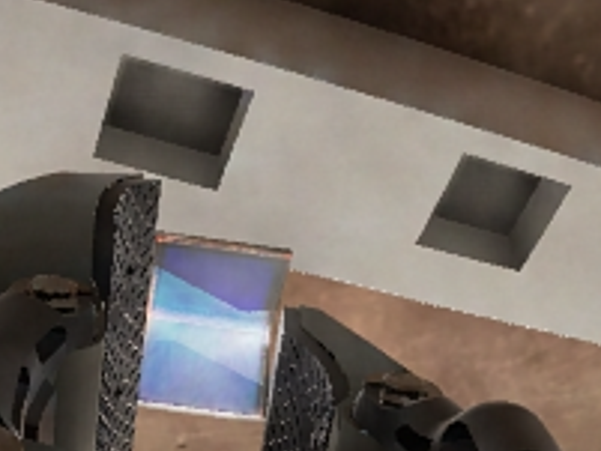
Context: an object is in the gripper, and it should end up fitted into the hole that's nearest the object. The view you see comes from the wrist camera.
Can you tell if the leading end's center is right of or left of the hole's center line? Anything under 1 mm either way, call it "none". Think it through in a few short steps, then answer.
Leading end at (215, 284), hole at (171, 125)
Gap along the axis ≈ 28.0 mm
Pushed straight in, it lands at (220, 184)
Its miss has a component of 55.3 px right
Scale that way ≈ 5.54 px/mm
Offset = 55.3 / 5.54 = 10.0 mm
Answer: right
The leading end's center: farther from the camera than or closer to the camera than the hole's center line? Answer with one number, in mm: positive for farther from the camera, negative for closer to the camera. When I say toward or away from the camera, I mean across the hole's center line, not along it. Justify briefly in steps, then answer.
Leading end at (215, 284), hole at (171, 125)
Gap along the axis ≈ 28.0 mm
Pushed straight in, it lands at (220, 184)
Its miss has a component of 54.6 px farther from the camera
Scale that way ≈ 4.64 px/mm
Offset = 54.6 / 4.64 = 11.8 mm
Answer: 11.8
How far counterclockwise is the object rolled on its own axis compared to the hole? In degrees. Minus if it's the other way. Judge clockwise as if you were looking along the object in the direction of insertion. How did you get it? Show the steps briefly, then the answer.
Across its leading end, its midline runs from (149, 275) to (280, 293)
Matched to the hole, that would run from (151, 268) to (277, 299)
So it's rolled about 8° counterclockwise
Answer: 8
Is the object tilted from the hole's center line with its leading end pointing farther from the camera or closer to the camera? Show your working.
If it were straight, the object would be seen about 41° from end-on
It's seen about 45° from end-on
Its rear end leans 45 - 41 = 4° farther from the camera, so its leading end points closer to the camera
Answer: closer
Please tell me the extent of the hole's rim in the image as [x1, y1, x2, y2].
[92, 53, 254, 191]
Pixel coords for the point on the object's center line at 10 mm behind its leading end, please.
(211, 330)
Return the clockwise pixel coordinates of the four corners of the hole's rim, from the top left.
(121, 53), (254, 91), (217, 191), (92, 157)
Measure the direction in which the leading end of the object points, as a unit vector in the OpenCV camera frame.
[0.06, -0.58, 0.81]
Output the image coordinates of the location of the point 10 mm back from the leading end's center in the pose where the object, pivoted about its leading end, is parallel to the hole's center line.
(212, 327)
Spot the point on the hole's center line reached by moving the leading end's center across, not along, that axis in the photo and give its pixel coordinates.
(157, 220)
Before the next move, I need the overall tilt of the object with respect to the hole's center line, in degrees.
4
